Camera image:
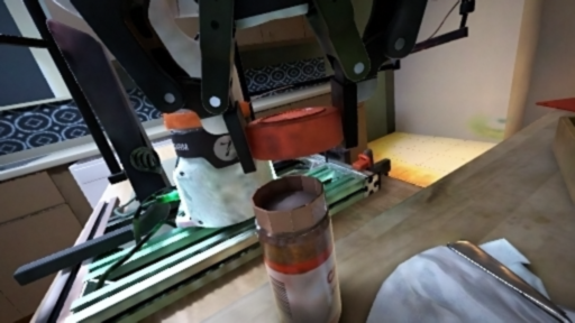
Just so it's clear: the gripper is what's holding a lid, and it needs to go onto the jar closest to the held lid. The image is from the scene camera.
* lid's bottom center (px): [295, 144]
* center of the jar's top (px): [286, 190]
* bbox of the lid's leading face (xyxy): [249, 132, 343, 161]
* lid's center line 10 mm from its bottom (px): [292, 128]
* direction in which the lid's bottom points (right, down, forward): [0.19, 0.93, 0.31]
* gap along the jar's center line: 31.5 mm
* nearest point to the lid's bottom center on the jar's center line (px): [277, 146]
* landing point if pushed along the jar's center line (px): [304, 189]

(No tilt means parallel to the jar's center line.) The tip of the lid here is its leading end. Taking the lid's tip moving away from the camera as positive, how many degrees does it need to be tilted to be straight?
2°

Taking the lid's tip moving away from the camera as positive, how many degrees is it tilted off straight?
-2°

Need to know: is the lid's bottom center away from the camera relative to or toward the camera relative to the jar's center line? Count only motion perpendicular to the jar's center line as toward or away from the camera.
toward
